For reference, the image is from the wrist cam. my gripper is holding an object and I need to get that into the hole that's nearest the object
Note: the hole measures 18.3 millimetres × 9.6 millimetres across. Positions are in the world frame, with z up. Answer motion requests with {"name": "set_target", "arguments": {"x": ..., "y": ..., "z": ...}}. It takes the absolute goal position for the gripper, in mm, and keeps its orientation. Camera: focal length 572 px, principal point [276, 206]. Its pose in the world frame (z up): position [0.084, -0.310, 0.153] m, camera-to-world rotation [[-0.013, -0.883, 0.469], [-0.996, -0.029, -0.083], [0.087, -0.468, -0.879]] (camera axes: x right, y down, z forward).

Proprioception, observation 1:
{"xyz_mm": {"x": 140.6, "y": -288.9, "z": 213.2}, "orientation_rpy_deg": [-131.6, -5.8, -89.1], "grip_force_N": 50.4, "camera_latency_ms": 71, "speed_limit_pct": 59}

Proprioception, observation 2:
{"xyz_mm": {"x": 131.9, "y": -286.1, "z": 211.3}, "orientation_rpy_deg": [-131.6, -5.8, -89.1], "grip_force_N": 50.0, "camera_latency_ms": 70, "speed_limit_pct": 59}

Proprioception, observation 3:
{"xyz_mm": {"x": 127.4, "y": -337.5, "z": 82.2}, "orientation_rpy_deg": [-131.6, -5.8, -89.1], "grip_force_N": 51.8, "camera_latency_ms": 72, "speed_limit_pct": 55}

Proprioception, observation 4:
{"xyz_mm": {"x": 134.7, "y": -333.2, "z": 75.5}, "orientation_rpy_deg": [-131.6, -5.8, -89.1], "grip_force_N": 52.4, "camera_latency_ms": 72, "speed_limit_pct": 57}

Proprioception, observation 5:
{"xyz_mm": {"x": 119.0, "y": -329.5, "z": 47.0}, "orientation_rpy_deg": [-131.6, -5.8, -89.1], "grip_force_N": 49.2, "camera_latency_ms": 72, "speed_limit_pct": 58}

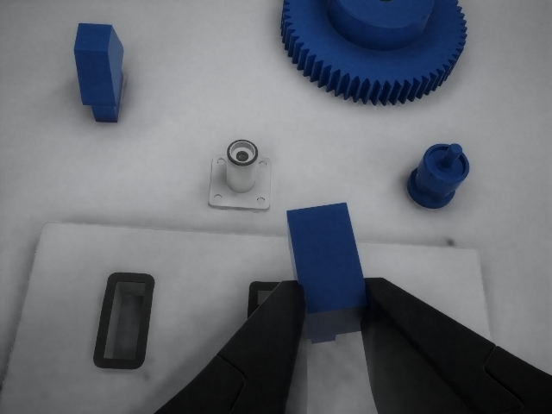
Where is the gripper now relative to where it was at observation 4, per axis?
{"x": -15.7, "y": 3.7, "z": -28.5}
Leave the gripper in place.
{"name": "set_target", "arguments": {"x": 119.0, "y": -329.5, "z": 47.0}}
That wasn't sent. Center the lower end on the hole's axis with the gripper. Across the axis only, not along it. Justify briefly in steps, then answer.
Now at {"x": 119.0, "y": -329.5, "z": 47.0}
Move by {"x": -1.7, "y": 9.4, "z": 0.0}
x: 119.0 - 1.7 = 117.3
y: -329.5 + 9.4 = -320.1
z: 47.0 + 0.0 = 47.0
Answer: {"name": "set_target", "arguments": {"x": 117.3, "y": -320.1, "z": 47.0}}
